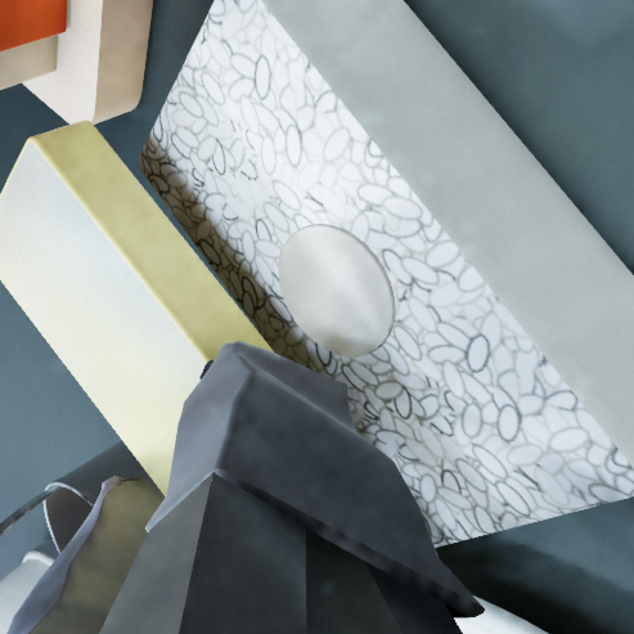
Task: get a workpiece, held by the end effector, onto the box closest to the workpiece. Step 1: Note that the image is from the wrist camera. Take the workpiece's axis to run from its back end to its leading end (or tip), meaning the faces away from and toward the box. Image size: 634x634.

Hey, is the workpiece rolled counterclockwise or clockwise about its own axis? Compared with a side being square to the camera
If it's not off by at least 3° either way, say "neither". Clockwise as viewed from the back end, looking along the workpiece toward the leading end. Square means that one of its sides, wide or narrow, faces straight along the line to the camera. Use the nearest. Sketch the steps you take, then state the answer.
Across its leading end, its midline runs from [53, 174] to [379, 590]
Square to the camera, that would run from [57, 168] to [372, 592]
So it's rolled about 2° counterclockwise
Answer: neither
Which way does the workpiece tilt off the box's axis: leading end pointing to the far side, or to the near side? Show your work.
Leading end at [211, 375]
10 mm back along its center line: [168, 407]
If it were straight, that would be at [159, 408]
The difference has a component of 6.4 px to the near side
At about 3.34 px/mm, that's 6.4 / 3.34 = 1.9 mm
Its back end leans asin(1.9 / 10) = 11° that way, so its leading end points to the far side
Answer: Far side
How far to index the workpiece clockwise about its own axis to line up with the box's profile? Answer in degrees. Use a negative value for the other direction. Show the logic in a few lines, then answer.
Across its leading end, its midline runs from [53, 174] to [379, 590]
Matched to the box, that would run from [51, 178] to [384, 589]
So it's rolled about 1° clockwise
Answer: -1
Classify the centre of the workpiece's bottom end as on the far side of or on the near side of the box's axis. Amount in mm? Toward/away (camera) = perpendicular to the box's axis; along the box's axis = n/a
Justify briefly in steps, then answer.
Leading end at [211, 375], box at [330, 293]
Gap along the axis ≈ 8.6 mm
Pushed straight on, it lands at [252, 350]
Its miss has a component of 95.5 px to the far side
Scale that way ≈ 4.62 px/mm
Offset = 95.5 / 4.62 = 20.7 mm
Answer: Far side, 20.7 mm
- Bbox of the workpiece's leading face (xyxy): [25, 114, 450, 608]
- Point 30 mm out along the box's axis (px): [148, 404]
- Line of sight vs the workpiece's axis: 47°
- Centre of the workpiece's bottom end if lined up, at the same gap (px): [284, 321]
